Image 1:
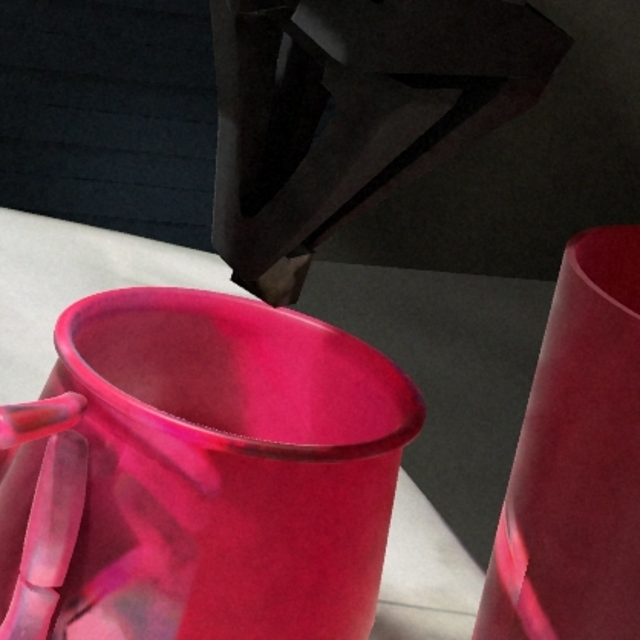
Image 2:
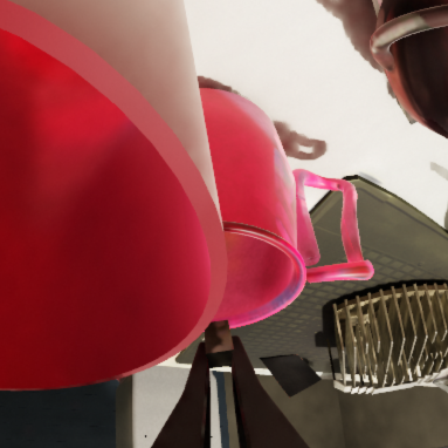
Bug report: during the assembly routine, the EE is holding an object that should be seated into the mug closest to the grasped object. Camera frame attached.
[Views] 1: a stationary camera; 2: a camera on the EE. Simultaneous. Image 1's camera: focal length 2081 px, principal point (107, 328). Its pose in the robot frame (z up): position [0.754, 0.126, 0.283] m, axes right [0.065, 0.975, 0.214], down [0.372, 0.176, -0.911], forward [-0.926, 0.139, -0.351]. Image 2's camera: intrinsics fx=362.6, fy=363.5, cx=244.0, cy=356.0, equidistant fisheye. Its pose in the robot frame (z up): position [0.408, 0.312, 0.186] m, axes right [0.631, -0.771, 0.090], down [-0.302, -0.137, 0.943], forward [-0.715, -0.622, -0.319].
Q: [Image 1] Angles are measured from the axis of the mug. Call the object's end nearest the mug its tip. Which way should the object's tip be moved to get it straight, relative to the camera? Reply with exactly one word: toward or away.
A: toward
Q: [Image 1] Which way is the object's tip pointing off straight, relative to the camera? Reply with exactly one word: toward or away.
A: away
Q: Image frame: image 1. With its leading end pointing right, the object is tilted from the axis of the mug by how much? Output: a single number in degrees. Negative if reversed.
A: -3
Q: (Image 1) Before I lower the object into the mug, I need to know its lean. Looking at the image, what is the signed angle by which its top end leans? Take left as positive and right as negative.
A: -3°
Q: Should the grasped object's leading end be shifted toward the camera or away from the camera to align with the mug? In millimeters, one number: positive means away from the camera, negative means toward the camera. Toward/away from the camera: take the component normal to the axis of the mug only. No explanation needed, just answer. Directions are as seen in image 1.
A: +7
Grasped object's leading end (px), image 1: (264, 290)
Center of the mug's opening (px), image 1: (241, 364)
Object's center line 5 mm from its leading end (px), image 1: (271, 271)
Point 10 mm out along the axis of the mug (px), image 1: (251, 327)
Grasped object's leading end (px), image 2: (216, 330)
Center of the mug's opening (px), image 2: (203, 290)
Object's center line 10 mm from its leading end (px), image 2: (217, 352)
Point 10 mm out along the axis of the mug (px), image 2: (204, 310)
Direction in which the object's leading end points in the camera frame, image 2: [-0.09, -0.92, 0.39]
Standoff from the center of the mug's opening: 22 mm
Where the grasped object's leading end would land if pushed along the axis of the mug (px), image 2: (213, 283)
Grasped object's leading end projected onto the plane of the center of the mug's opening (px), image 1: (242, 375)
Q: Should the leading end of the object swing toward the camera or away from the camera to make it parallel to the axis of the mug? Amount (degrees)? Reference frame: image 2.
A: Toward, 4 degrees
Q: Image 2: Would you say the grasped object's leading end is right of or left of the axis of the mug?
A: Right
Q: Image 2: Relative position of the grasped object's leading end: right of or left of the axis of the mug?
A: Right
